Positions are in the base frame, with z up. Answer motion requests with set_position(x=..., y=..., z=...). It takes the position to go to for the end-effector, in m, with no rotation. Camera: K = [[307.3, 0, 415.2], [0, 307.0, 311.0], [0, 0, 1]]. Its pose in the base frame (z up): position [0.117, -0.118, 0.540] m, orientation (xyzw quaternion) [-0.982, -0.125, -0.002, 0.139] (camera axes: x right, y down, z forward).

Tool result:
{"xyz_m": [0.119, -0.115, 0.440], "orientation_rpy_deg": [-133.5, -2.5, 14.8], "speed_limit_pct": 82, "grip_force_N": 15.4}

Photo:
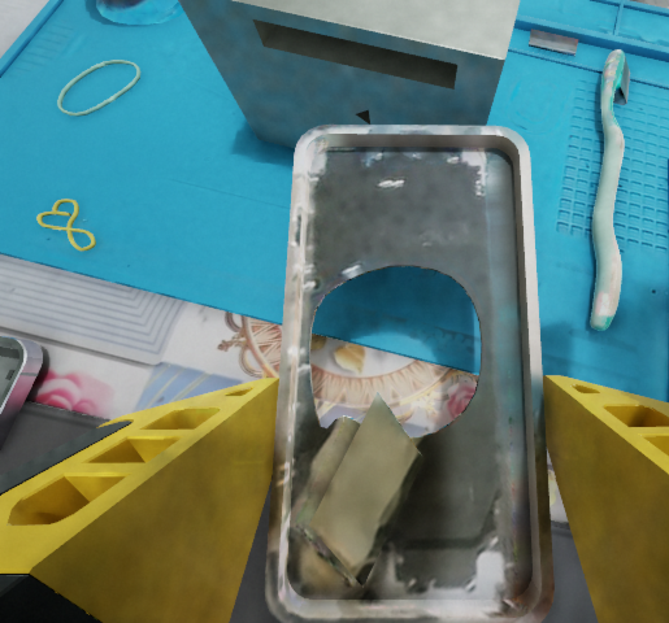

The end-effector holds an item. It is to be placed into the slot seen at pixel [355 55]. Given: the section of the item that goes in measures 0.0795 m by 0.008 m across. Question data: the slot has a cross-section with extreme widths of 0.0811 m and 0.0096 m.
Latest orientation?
[-133.5, -2.5, 14.8]

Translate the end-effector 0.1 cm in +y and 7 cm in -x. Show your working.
Now at [0.119, -0.115, 0.440]
Move by [-0.070, 0.001, 0.000]
x: 0.119 - 0.070 = 0.049
y: -0.115 + 0.001 = -0.114
z: 0.440 + 0.000 = 0.440
Answer: set_position(x=0.049, y=-0.114, z=0.440)
